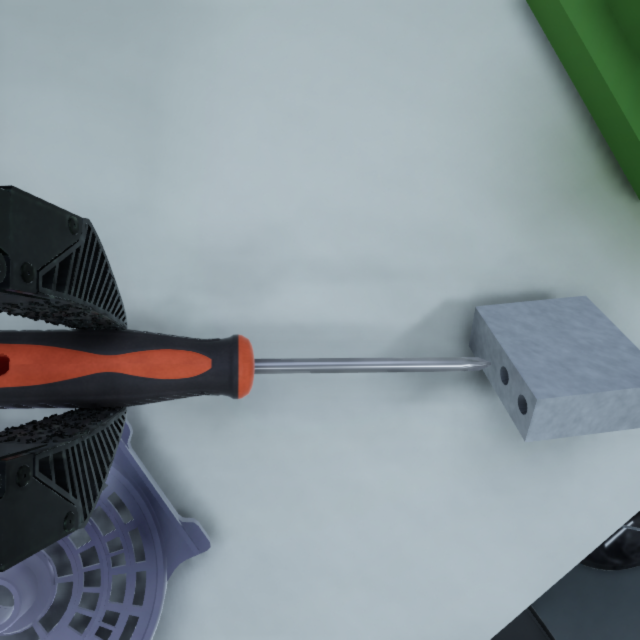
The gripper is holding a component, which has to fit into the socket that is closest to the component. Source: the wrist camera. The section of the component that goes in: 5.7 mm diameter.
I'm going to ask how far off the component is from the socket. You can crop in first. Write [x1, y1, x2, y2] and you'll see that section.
[380, 290, 530, 440]
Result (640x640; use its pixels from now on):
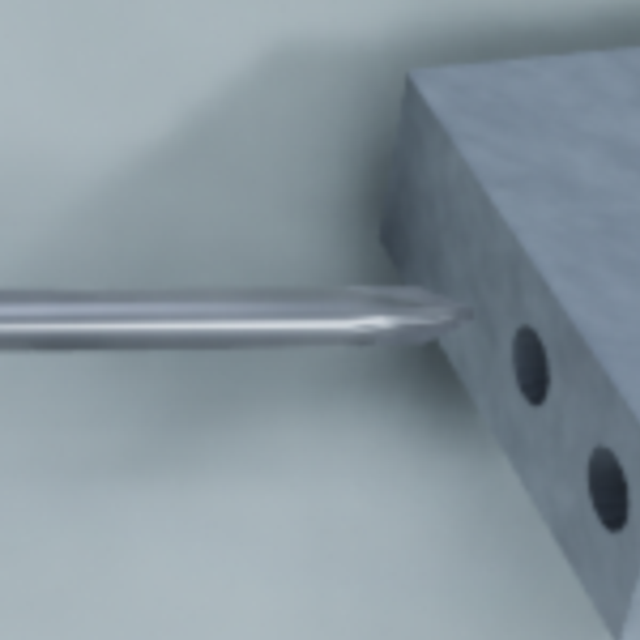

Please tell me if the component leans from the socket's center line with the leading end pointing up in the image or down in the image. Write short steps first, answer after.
Leading end at (470, 315)
30 mm back along its center line: (157, 318)
If it were straight, that would be at (153, 350)
The difference has a component of 30.9 px up in the image
At about 11.14 px/mm, that's 30.9 / 11.14 = 2.8 mm
Its tail end leans asin(2.8 / 30) = 5° that way, so its leading end points down in the image
Final answer: down

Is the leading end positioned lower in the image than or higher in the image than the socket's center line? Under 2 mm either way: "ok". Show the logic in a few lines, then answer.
Leading end at (470, 315), socket at (530, 365)
Gap along the axis ≈ 5.9 mm
Pushed straight in, it lands at (532, 308)
Its miss has a component of 56.6 px up in the image
Scale that way ≈ 10.9 px/mm
Offset = 56.6 / 10.9 = 5.2 mm
Final answer: higher

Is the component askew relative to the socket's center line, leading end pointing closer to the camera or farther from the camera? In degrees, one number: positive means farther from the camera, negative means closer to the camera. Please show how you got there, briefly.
If it were straight, the component would be seen about 67° from end-on
It's seen about 64° from end-on
Its tail end leans 67 - 64 = 3° closer to the camera, so its leading end points farther from the camera
Final answer: 3

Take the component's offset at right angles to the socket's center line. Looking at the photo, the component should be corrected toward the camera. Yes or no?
No

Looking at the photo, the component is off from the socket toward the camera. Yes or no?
Yes
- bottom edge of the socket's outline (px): (536, 406)
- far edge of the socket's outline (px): (513, 366)
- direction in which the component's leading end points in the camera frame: [0.99, 0.00, 0.16]
